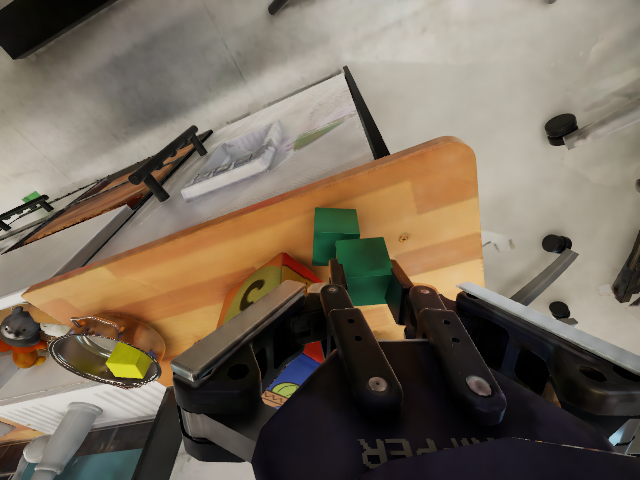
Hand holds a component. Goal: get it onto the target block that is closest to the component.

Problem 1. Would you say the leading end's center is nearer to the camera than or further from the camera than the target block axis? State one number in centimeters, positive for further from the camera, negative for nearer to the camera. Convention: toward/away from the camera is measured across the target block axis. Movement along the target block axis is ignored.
0.2
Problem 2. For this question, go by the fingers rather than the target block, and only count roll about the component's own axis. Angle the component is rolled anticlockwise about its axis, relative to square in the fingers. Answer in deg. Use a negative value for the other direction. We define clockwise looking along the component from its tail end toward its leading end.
6
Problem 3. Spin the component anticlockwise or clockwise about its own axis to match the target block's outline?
clockwise
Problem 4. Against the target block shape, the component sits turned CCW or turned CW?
CCW
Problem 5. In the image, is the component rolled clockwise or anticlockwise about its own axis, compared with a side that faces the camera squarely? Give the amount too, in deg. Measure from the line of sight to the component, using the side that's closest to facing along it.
9° clockwise
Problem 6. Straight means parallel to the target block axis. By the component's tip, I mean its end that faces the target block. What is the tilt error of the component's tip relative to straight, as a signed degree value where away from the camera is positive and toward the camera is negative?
-7°
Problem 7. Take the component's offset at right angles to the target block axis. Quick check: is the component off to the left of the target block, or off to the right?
It's off to the right.
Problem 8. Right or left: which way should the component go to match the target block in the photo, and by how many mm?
Left, 15 mm
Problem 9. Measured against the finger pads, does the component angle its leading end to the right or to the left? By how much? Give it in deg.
2° left
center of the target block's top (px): (335, 250)
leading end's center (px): (358, 254)
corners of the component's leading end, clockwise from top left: (335, 240), (383, 236), (379, 266), (336, 270)
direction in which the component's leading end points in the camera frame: [-0.04, -0.71, 0.71]
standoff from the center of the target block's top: 0.3 cm
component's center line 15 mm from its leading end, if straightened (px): (361, 270)
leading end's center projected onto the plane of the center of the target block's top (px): (358, 251)
